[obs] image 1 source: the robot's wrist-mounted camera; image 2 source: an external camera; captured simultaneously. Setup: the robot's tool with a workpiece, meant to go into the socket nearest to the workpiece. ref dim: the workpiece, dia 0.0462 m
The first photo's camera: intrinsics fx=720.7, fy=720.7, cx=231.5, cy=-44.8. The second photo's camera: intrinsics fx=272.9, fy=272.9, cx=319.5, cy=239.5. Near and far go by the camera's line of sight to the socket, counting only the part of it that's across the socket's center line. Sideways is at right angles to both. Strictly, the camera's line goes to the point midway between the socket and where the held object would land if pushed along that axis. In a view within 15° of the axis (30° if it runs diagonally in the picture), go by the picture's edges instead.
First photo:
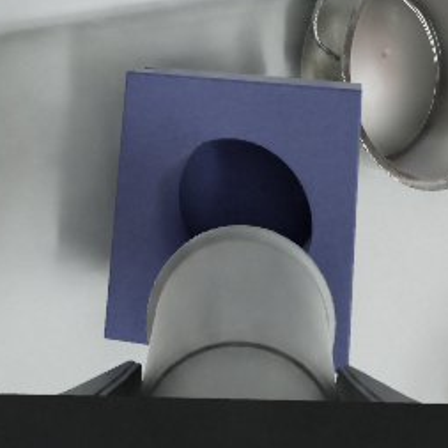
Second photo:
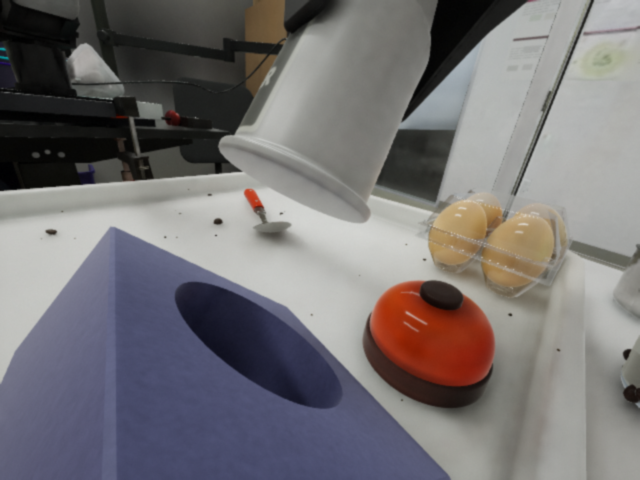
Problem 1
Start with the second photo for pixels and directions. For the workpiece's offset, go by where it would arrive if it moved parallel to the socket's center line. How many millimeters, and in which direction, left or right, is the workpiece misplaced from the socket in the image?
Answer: 16.1 mm, left
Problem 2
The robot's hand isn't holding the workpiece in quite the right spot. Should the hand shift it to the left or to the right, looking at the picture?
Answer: It should shift it to the right.
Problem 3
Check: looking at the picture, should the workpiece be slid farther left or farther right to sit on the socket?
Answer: Farther right
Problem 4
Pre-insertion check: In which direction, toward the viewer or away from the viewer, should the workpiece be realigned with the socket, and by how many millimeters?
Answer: Toward the viewer, 4.4 mm
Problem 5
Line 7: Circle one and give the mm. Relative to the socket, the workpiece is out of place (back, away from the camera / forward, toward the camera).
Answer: Back, away from the camera, 4.4 mm
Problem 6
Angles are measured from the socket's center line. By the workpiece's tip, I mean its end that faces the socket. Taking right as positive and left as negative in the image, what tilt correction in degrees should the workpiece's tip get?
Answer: -9°
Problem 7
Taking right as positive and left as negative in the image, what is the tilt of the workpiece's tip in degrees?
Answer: 9°
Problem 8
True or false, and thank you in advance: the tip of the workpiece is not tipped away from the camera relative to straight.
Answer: False
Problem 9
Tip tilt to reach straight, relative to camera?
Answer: 2° toward the camera.
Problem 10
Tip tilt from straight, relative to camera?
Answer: 2° away from the camera.
